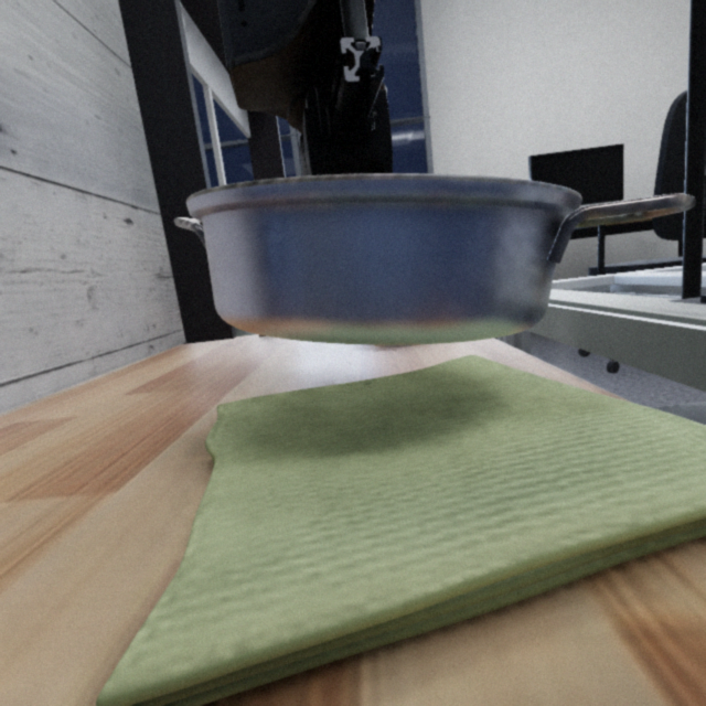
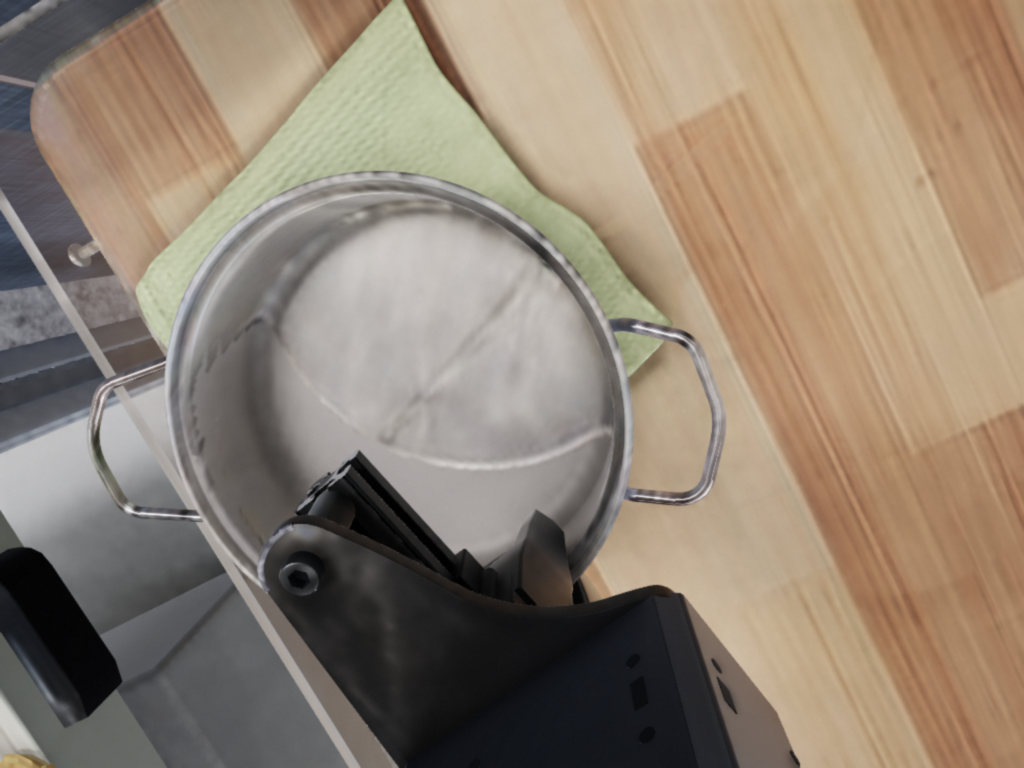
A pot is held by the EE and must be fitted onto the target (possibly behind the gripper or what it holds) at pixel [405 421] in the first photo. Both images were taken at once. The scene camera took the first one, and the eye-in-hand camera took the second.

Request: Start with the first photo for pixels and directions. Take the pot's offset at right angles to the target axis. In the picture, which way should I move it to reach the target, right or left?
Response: right
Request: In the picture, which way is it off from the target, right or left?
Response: left
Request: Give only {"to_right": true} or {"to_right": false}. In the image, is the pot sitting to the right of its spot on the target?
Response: {"to_right": false}
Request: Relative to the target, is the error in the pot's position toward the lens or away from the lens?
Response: Away from the lens
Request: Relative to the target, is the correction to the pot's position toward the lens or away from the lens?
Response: Toward the lens
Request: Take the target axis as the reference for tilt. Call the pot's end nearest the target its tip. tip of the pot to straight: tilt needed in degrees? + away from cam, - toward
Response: -1.9°
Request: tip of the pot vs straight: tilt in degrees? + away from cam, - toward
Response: +1.9°
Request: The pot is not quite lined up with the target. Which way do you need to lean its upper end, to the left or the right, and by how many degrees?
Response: To the left, 6.8°
